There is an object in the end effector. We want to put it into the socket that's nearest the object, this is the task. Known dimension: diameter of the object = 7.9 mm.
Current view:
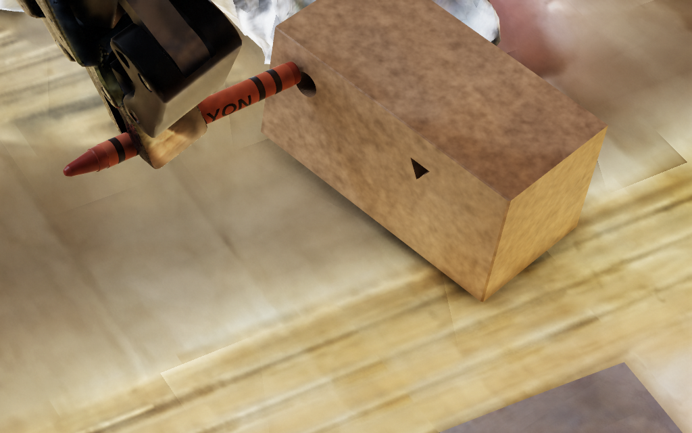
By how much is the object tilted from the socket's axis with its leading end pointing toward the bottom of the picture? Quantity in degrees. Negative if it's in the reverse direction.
9
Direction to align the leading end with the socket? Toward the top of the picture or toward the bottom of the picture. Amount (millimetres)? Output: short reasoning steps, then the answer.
Leading end at (295, 71), socket at (305, 84)
Gap along the axis ≈ 1.8 mm
Pushed straight in, it lands at (298, 69)
Its miss has a component of 16.3 px toward the top of the picture
Scale that way ≈ 3.13 px/mm
Offset = 16.3 / 3.13 = 5.2 mm
Answer: 5.2 mm down
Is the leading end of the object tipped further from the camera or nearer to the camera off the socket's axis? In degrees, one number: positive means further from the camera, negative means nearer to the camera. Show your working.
If it were straight, the object would be seen about 55° from end-on
It's seen about 62° from end-on
Its rear end leans 62 - 55 = 7° further from the camera, so its leading end points nearer to the camera
Answer: -7
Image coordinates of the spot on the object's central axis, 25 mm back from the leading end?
(230, 100)
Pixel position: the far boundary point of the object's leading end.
(290, 75)
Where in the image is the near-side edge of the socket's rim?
(312, 79)
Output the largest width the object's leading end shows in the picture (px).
24
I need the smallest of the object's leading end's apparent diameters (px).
11
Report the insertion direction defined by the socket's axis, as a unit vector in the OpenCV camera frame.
[0.67, -0.49, 0.55]
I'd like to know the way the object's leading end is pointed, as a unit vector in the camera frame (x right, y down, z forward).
[0.79, -0.39, 0.47]
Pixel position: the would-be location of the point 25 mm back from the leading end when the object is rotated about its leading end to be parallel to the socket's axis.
(240, 108)
